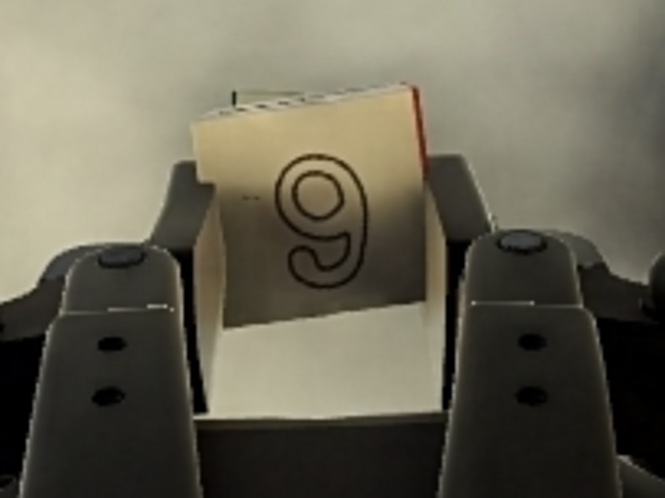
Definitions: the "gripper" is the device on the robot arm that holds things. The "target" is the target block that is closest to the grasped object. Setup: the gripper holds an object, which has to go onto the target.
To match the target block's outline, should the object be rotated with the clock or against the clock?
with
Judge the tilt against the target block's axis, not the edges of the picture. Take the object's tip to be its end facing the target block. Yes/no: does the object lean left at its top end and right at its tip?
no
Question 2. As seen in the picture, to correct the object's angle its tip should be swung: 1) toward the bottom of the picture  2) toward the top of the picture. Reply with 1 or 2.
1
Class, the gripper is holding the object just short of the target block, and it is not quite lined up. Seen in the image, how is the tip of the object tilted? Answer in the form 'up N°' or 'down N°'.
up 11°
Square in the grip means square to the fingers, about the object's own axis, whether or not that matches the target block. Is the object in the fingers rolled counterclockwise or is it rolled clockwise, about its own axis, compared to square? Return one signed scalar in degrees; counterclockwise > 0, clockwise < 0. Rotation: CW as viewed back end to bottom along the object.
7
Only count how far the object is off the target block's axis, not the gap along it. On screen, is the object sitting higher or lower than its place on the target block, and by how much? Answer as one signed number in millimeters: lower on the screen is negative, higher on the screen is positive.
-2 mm
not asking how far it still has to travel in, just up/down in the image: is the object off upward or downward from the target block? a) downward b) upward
a
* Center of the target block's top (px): [320, 179]
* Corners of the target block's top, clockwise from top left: [231, 88], [418, 94], [412, 273], [222, 265]
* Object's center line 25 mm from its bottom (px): [320, 204]
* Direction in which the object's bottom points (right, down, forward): [0.04, -0.15, 0.99]
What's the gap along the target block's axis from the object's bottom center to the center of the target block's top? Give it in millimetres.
Can't tell exactly from nearly end-on: probably 0 to 15 mm. A look from the side would settle it.
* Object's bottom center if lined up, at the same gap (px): [319, 174]
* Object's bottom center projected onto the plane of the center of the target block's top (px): [321, 190]
